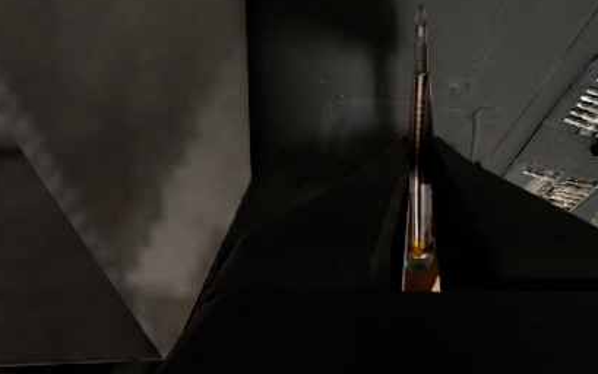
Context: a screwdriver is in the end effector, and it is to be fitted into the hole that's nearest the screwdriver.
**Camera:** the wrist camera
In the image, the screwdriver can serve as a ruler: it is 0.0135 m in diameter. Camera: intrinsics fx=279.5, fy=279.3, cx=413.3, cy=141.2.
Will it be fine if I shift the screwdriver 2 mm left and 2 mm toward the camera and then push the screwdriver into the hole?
Not yet. Swing the screwdriver's tail end 6° toward the camera, pivoting on its leading end. Then make that move, and push it straight in.

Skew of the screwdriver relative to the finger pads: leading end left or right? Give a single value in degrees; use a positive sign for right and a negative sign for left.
0
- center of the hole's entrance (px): (417, 256)
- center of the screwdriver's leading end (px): (420, 247)
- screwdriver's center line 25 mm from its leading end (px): (420, 212)
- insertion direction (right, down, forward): [0.03, 0.77, 0.64]
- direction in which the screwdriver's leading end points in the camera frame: [0.01, 0.83, 0.55]
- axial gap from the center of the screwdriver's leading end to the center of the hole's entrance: 5 mm
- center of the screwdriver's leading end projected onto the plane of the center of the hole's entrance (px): (420, 252)
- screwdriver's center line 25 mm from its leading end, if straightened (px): (420, 217)
